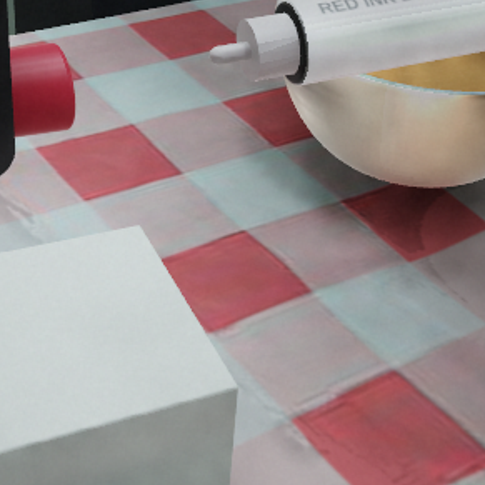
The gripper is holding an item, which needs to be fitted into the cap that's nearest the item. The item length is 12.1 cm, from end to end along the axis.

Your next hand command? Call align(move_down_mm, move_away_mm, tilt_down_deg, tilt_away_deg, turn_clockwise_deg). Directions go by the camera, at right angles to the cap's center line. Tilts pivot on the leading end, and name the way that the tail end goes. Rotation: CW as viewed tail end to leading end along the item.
align(1.3, 3.4, 1, 5, 0)
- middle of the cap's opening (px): (62, 86)
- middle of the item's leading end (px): (209, 57)
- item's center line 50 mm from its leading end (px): (466, 13)
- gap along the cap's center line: 24.5 mm
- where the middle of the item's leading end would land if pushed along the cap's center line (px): (67, 77)
